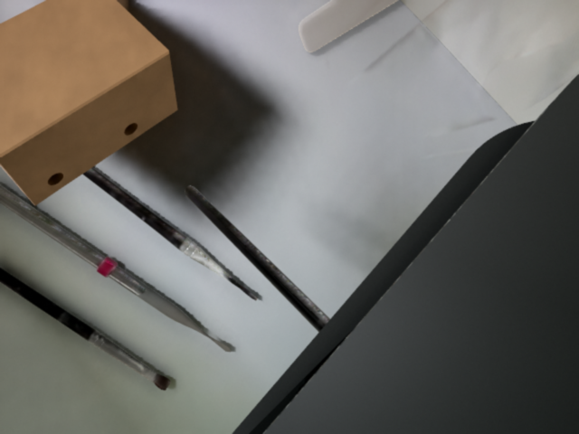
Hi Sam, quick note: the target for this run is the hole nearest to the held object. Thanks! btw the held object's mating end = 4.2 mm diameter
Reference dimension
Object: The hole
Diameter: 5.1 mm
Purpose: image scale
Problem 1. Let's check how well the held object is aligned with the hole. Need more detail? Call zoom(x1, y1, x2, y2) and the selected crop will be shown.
zoom(120, 70, 300, 250)
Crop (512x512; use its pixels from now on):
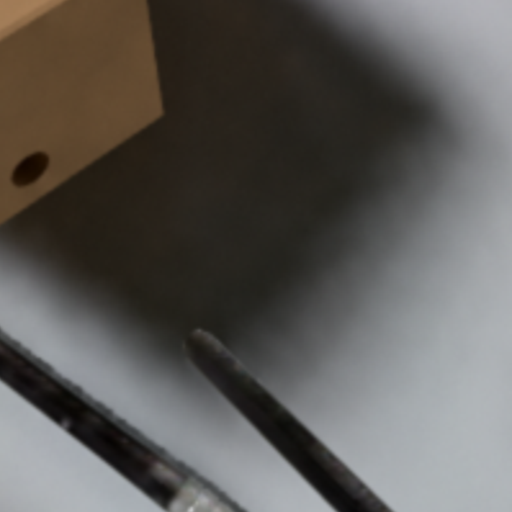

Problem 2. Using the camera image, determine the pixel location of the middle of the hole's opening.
[30, 169]

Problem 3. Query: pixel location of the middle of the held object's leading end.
[190, 337]

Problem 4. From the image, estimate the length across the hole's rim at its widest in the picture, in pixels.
45 px

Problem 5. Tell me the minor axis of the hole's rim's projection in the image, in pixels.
25 px

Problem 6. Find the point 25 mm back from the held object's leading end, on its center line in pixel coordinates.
[332, 479]

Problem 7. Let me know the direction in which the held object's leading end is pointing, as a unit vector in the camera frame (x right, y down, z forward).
[-0.68, -0.62, 0.39]

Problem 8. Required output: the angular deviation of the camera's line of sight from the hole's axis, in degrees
59°

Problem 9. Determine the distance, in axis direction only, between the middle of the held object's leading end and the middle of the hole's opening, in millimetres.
27.5 mm

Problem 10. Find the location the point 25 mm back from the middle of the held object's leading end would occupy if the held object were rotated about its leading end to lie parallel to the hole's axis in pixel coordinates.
[340, 492]

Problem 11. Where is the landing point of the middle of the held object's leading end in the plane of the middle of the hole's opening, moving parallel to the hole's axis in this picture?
[36, 178]

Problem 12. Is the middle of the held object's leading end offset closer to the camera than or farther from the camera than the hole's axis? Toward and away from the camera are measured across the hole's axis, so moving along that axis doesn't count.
Farther

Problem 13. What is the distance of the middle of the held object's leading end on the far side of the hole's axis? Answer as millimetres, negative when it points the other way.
2.3

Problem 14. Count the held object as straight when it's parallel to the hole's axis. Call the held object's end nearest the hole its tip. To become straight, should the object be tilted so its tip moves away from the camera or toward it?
It should be tilted so its tip moves toward the camera.

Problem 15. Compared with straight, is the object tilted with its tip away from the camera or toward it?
It's tilted with its tip away from the camera.
